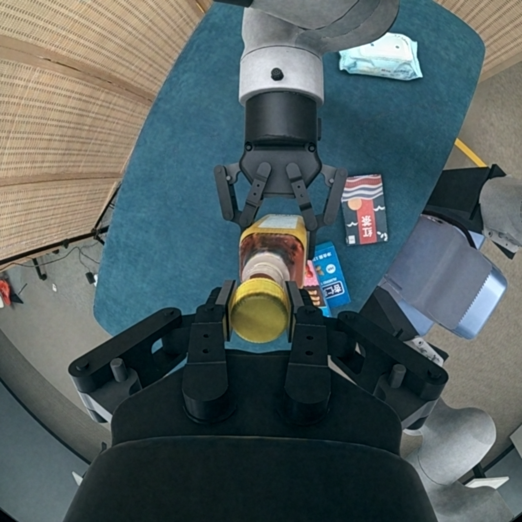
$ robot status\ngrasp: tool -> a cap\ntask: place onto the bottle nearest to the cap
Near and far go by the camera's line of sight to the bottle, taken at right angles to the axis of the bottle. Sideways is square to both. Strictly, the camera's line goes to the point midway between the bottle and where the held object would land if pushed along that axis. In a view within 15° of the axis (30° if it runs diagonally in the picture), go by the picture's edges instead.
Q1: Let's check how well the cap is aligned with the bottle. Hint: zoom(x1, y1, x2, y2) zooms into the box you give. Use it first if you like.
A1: zoom(190, 230, 290, 330)
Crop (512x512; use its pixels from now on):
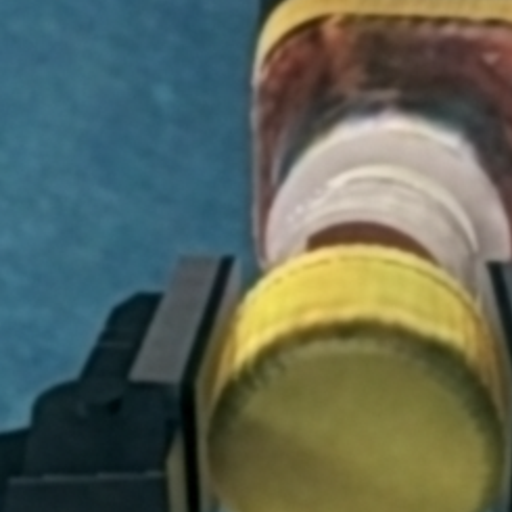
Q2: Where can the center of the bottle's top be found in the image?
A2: (363, 304)
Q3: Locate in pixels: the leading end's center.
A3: (358, 365)
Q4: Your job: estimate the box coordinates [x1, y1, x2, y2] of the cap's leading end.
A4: [224, 241, 494, 477]
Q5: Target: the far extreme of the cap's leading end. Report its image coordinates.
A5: (314, 470)
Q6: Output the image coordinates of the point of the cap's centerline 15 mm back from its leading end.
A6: (356, 434)
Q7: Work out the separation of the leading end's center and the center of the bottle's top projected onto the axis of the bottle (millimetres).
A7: 12.8
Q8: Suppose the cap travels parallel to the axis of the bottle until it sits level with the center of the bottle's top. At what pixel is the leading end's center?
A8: (376, 322)
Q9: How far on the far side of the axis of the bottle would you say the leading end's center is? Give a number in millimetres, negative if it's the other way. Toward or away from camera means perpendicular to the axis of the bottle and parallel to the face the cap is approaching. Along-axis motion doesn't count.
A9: 1.6
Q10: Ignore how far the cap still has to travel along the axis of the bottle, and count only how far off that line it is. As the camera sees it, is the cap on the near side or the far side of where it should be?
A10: the far side
